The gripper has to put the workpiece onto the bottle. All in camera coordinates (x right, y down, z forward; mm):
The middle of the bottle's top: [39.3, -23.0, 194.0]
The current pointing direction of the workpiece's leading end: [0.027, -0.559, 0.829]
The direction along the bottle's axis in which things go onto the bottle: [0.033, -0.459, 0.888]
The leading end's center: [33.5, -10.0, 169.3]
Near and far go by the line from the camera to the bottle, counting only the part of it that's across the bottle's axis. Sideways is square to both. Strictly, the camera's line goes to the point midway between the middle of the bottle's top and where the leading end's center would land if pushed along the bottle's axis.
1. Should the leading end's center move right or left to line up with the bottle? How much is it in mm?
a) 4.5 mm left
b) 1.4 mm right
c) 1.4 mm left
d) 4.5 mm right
d

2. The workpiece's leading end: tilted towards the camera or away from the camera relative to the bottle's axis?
Towards

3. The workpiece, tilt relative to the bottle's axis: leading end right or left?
Right
